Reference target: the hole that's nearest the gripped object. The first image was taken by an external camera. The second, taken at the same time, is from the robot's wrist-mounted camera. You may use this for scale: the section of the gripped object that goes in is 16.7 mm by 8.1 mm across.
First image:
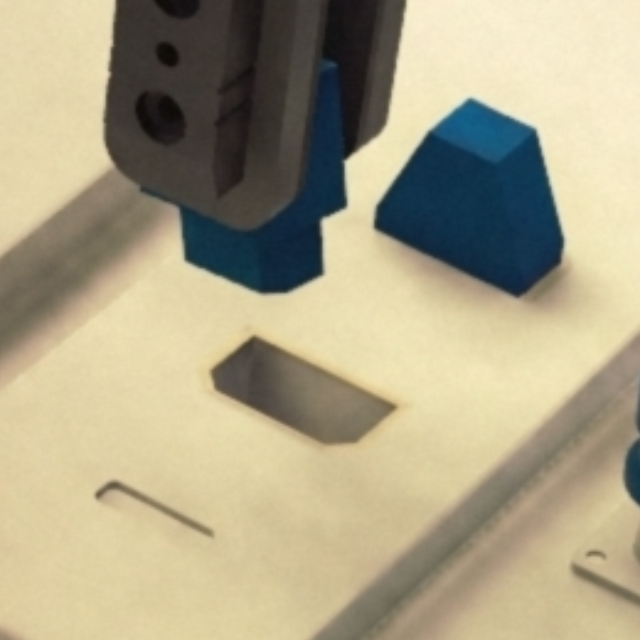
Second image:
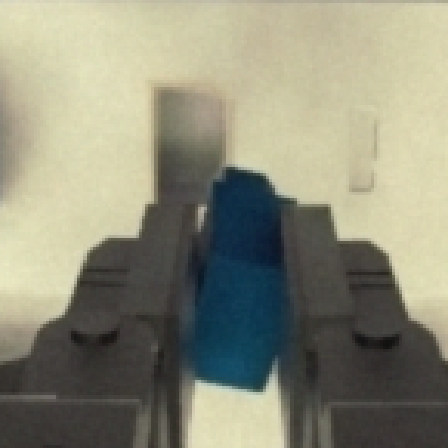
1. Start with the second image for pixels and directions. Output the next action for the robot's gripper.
Swing the gripped object's tail end 5.3° right and 13.0° toward the camera, pivoting on its leading end. Twist it 12.9° counterclockwise, as seen from its tail end. Move the gripped object 5.7 mm left and 5.7 mm toward the camera. Then slide it straight in.
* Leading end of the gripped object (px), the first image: (248, 265)
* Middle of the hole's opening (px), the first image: (298, 393)
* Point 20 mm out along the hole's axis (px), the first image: (316, 256)
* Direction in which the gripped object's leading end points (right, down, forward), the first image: [0.05, 0.86, 0.51]
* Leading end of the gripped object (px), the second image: (237, 217)
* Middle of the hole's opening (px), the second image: (190, 146)
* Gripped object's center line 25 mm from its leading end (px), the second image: (237, 324)
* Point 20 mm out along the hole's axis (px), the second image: (193, 186)
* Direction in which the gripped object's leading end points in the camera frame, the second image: [0.01, -0.45, 0.89]
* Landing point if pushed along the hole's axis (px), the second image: (230, 175)
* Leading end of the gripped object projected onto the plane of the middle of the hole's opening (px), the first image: (232, 403)

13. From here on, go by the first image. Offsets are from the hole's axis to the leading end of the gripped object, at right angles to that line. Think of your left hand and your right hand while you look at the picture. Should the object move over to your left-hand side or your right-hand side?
It should move over to the right-hand side.

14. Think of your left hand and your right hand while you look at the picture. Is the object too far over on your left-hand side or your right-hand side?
It's too far over on the left-hand side.
